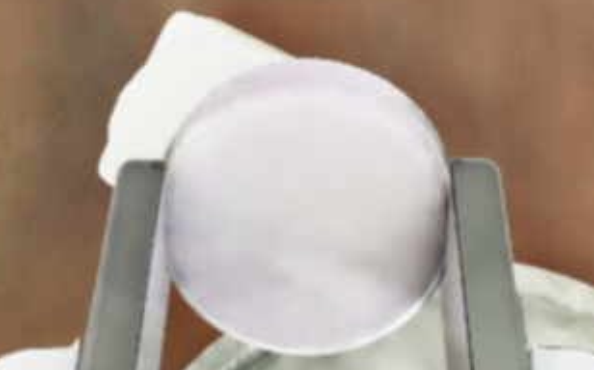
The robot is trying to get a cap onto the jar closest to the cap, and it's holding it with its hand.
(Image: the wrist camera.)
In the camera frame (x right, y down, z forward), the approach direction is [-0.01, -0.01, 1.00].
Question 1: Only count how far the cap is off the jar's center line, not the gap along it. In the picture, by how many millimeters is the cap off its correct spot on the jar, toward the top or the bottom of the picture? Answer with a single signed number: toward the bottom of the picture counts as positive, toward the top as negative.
+4 mm

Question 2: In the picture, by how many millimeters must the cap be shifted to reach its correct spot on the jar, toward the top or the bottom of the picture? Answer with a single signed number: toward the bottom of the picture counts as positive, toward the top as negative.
-4 mm

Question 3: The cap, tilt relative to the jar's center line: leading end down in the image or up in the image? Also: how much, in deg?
15.6° up

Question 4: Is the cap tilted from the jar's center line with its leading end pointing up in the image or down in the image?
up

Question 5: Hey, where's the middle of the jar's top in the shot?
(206, 143)

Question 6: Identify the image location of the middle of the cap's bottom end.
(305, 196)

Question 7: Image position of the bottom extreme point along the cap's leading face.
(305, 326)

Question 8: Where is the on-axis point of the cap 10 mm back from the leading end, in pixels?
(306, 226)

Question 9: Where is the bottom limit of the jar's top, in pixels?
(206, 242)

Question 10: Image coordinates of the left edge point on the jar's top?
(106, 143)

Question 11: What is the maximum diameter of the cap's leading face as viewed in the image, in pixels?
293

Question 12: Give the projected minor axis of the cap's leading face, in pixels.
266

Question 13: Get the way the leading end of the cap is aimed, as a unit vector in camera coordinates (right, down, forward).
[-0.02, -0.27, 0.96]

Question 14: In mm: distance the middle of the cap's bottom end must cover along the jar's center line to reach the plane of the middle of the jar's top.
Can't tell exactly from nearly end-on: about 30 to 50 mm. A side view would help.

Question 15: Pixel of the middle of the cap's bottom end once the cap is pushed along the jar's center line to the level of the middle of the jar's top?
(304, 163)

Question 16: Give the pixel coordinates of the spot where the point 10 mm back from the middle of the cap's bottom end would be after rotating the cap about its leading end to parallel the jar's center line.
(306, 207)
